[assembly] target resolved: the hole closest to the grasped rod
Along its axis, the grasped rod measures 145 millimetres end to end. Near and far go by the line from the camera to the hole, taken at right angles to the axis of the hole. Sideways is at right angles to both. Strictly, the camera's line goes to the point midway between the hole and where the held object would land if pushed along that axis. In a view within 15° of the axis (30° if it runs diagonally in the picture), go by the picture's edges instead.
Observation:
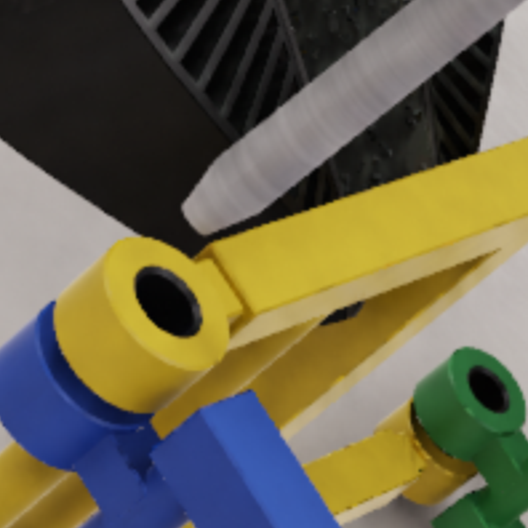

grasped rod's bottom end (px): (195,219)
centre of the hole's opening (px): (168,301)
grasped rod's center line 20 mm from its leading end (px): (366,82)
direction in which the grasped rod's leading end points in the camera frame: [-0.74, 0.58, 0.35]
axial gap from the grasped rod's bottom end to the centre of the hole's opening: 0.76 cm
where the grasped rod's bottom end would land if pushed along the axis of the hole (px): (144,265)
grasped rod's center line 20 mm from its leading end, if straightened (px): (338,92)

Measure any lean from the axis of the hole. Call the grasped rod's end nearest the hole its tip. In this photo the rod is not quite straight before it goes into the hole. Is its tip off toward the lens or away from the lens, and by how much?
Toward the lens, 16°

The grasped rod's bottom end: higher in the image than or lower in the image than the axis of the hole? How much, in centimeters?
0.38 cm higher

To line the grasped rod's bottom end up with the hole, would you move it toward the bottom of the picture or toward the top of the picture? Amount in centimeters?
0.38 cm down
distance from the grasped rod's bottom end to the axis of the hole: 0.39 cm
